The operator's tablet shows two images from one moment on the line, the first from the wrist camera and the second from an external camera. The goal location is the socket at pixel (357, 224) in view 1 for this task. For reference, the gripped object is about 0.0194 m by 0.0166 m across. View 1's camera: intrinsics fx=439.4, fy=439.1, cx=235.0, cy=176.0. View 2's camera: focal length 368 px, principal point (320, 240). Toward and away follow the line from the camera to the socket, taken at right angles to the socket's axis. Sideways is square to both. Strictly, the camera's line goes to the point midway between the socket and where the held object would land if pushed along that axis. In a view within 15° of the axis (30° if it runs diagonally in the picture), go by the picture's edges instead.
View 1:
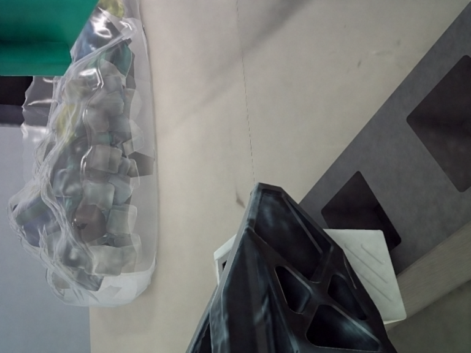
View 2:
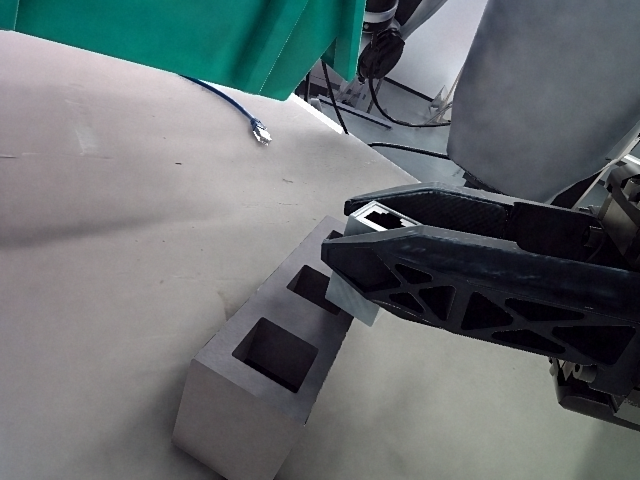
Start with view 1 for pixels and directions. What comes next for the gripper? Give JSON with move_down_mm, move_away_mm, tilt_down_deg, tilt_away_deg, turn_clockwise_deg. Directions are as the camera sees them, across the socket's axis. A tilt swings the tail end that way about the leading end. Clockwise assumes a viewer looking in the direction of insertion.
{"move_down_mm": -13.6, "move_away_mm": 5.3, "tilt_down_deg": 5, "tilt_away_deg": -6, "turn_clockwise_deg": -13}
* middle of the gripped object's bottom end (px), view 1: (371, 281)
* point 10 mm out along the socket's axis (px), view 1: (327, 226)
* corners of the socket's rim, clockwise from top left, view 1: (358, 169), (402, 241), (355, 279), (320, 211)
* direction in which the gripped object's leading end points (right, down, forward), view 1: [0.91, 0.06, 0.41]
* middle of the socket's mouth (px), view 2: (320, 288)
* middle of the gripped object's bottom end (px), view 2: (358, 301)
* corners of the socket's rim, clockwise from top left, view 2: (304, 263), (351, 289), (337, 316), (285, 287)
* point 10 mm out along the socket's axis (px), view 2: (329, 268)
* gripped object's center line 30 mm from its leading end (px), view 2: (383, 232)
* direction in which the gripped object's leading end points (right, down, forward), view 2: [-0.21, 0.81, 0.54]
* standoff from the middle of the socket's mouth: 4.0 mm
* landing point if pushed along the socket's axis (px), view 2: (353, 309)
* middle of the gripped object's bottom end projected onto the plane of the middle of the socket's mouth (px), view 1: (383, 279)
